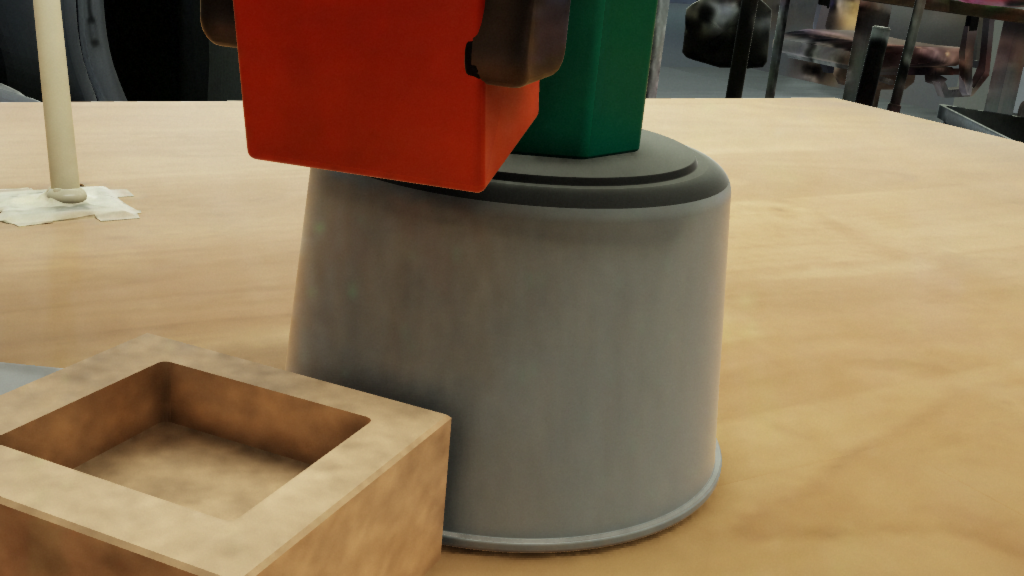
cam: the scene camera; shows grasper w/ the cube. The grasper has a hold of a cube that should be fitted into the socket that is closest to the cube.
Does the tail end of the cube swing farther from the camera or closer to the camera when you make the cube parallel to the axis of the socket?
Farther
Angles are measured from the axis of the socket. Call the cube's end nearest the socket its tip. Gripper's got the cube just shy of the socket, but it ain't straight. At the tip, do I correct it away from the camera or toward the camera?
Toward
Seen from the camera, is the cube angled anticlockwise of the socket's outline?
Yes
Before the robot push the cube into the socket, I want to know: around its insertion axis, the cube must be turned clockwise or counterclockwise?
Clockwise
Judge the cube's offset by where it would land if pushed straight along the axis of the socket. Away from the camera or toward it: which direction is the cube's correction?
Toward the camera.
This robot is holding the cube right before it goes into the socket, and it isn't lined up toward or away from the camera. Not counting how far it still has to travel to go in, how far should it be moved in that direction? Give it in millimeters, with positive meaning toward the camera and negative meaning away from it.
+10 mm
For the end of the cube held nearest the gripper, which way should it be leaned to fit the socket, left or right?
right
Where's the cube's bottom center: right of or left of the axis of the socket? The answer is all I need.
Right
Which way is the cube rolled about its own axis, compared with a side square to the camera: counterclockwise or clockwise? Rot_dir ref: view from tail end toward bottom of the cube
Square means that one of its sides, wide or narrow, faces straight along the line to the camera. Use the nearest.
Clockwise
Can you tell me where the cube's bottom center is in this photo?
(401, 138)
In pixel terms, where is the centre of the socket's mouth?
(192, 429)
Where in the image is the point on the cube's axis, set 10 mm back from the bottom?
(399, 70)
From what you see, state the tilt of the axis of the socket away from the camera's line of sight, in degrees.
64
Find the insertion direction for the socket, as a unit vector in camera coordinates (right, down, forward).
[-0.09, 0.94, 0.32]
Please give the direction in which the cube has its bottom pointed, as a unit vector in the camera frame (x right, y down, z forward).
[-0.02, 0.86, 0.51]
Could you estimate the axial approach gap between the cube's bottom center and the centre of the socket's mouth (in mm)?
41
